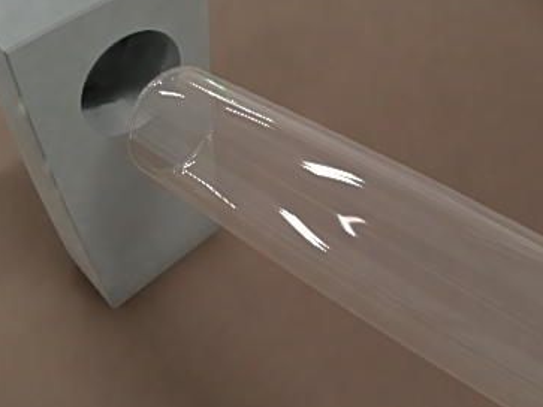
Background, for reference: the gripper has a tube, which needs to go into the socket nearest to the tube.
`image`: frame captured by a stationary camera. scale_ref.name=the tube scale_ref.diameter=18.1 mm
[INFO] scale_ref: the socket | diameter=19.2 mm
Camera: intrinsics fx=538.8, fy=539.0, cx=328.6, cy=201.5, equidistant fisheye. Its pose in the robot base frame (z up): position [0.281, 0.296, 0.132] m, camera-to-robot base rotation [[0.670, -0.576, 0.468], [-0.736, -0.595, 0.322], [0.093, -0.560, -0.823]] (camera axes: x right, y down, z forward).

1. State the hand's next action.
Tilt the tube's rear end 8° down in the image and 9° away from the camera, pivoting on its leading end. Shift the tube 3.1 mm toward the camera. Then push it straight in.

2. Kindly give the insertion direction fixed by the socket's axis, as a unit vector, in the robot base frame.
[0.00, 1.00, 0.00]

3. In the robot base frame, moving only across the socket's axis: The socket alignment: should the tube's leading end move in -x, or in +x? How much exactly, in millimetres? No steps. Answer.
-x, 1.3 mm

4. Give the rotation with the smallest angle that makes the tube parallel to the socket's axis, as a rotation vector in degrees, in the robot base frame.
[11, 0, -3]
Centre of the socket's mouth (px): (132, 84)
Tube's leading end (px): (173, 121)
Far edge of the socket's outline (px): (160, 109)
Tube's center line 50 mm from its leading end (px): (465, 287)
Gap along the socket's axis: 8.8 mm
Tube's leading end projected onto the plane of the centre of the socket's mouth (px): (142, 93)
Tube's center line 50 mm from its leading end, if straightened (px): (433, 342)
